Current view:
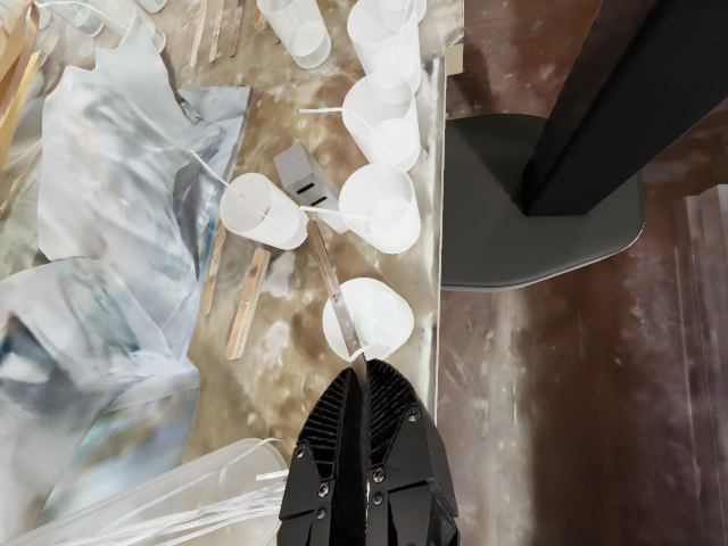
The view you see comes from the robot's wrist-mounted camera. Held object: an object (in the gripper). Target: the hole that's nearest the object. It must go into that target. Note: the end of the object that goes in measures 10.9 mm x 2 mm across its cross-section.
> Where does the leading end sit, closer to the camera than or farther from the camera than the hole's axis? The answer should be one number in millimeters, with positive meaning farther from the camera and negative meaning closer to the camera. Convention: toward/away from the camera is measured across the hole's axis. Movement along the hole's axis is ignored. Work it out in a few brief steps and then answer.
Leading end at (309, 220), hole at (305, 188)
Gap along the axis ≈ 23.2 mm
Pushed straight in, it lands at (299, 194)
Its miss has a component of 3.5 px farther from the camera
Scale that way ≈ 0.85 px/mm
Offset = 3.5 / 0.85 = 4.1 mm
Answer: 4.1

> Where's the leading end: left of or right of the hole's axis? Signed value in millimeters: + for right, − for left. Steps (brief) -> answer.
Leading end at (309, 220), hole at (305, 188)
Gap along the axis ≈ 23.2 mm
Pushed straight in, it lands at (299, 194)
Its miss has a component of 7.5 px left
Scale that way ≈ 1.39 px/mm
Offset = 7.5 / 1.39 = 5.4 mm
Answer: -5.4

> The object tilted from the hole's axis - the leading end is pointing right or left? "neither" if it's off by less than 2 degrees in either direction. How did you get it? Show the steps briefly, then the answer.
Leading end at (309, 220)
50 mm back along its center line: (331, 284)
If it were straight, that would be at (333, 284)
The difference has a component of 1.4 px left
At about 1.54 px/mm, that's 1.4 / 1.54 = 0.9 mm
Its rear end leans asin(0.9 / 50) = 1° that way, so its leading end points right
Answer: neither

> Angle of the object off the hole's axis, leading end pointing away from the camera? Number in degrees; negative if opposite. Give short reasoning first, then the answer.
If it were straight, the object would be seen about 60° from end-on
It's seen about 59° from end-on
Its rear end leans 60 - 59 = 1° closer to the camera, so its leading end points farther from the camera
Answer: 1

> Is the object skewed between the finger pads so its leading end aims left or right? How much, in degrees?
0 degrees
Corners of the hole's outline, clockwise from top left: (296, 191), (311, 182), (314, 185), (299, 194)
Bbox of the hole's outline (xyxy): [296, 182, 314, 194]
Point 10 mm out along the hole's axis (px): (309, 200)
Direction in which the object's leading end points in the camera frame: [-0.35, -0.89, 0.29]
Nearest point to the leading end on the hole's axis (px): (315, 215)
